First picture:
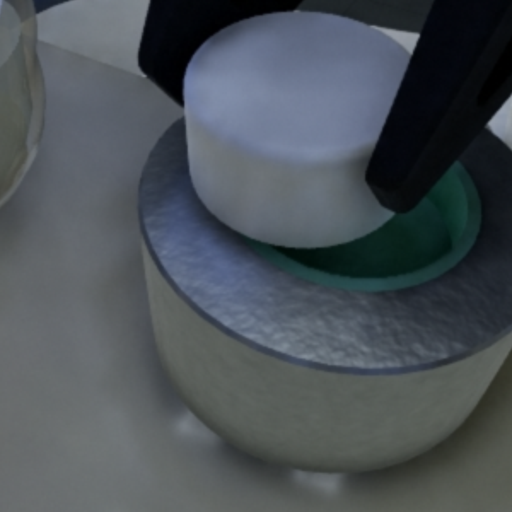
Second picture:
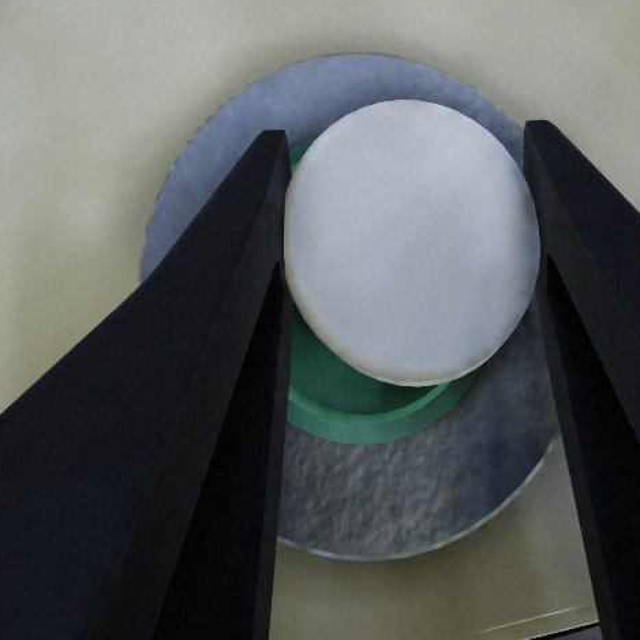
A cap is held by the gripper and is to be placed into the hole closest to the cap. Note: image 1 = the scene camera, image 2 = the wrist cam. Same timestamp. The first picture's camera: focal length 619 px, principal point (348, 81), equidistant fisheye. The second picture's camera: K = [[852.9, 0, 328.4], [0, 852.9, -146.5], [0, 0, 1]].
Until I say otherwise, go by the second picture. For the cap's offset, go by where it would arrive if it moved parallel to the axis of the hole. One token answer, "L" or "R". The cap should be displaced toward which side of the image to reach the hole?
L
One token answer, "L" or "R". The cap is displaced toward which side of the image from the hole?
R
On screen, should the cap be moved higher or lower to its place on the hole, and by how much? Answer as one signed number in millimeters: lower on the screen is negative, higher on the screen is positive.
-3.3 mm
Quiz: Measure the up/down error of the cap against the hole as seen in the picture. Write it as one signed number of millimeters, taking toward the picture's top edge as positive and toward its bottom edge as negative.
+3.3 mm
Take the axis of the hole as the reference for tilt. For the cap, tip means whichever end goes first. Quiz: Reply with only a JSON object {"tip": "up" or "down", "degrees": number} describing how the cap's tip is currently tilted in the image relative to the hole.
{"tip": "down", "degrees": 6}
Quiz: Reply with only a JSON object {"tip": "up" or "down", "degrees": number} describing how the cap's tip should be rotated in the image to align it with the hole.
{"tip": "up", "degrees": 6}
